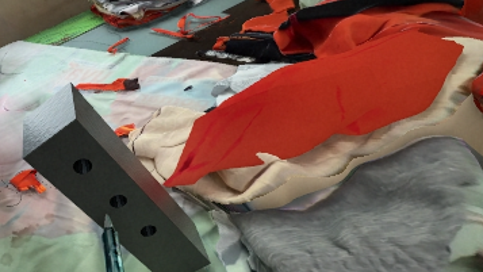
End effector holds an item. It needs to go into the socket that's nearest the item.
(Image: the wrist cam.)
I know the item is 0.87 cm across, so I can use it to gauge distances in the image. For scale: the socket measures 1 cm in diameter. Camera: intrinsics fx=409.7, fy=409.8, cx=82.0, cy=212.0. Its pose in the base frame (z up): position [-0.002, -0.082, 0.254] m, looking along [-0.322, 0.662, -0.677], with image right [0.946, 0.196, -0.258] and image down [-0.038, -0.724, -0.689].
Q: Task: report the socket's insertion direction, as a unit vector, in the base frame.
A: [-0.29, 0.96, 0.00]
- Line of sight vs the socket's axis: 43°
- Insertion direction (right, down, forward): [-0.09, -0.68, 0.73]

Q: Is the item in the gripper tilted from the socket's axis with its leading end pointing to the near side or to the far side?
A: Near side
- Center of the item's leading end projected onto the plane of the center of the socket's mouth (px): [103, 196]
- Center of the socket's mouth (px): [118, 201]

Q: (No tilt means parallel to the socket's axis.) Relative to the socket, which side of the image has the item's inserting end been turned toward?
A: Right
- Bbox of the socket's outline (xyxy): [109, 194, 126, 207]
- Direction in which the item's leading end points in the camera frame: [-0.07, -0.76, 0.64]

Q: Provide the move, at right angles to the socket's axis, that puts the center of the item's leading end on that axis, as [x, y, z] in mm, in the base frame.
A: [6.9, 2.1, -6.6]
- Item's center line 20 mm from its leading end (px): [111, 243]

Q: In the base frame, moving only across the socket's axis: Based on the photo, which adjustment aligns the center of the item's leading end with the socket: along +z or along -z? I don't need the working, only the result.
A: -z
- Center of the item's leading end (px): [106, 213]
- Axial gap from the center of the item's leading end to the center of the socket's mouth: 13.9 mm
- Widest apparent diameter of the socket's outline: 18 px
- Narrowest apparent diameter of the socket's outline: 13 px
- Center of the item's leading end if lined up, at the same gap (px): [122, 218]

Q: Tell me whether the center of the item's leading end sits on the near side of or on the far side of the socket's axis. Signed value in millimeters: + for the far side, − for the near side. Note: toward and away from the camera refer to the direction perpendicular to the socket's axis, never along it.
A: -6.1
